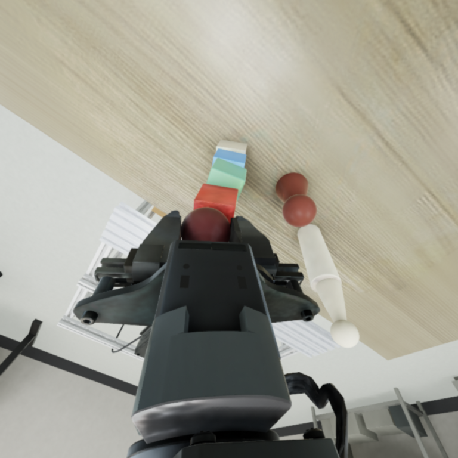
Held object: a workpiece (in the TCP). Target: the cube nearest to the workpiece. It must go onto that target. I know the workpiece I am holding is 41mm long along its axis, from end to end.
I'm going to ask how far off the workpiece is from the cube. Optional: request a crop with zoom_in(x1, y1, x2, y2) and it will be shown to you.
zoom_in(160, 170, 270, 280)
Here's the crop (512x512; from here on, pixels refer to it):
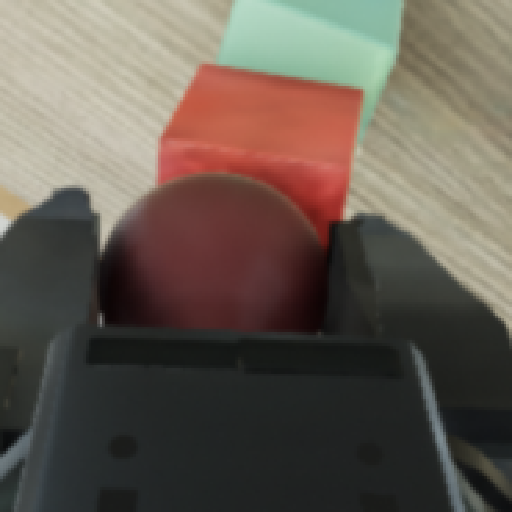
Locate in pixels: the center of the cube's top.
(245, 236)
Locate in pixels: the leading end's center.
(215, 251)
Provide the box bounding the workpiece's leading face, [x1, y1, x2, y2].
[116, 167, 312, 326]
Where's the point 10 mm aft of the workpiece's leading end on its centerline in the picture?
(214, 291)
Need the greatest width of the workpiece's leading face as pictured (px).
196
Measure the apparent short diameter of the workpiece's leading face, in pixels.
159
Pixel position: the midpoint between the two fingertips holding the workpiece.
(215, 266)
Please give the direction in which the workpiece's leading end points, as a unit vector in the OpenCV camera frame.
[-0.07, -0.59, 0.80]
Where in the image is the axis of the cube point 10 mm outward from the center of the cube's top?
(233, 273)
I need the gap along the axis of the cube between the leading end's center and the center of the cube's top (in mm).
5
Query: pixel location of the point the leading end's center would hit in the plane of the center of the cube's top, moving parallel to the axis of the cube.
(222, 233)
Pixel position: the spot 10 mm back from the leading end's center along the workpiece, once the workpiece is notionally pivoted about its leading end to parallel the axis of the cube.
(201, 290)
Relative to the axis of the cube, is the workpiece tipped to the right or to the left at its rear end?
Right
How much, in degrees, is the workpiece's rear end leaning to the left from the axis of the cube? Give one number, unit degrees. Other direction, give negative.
-10
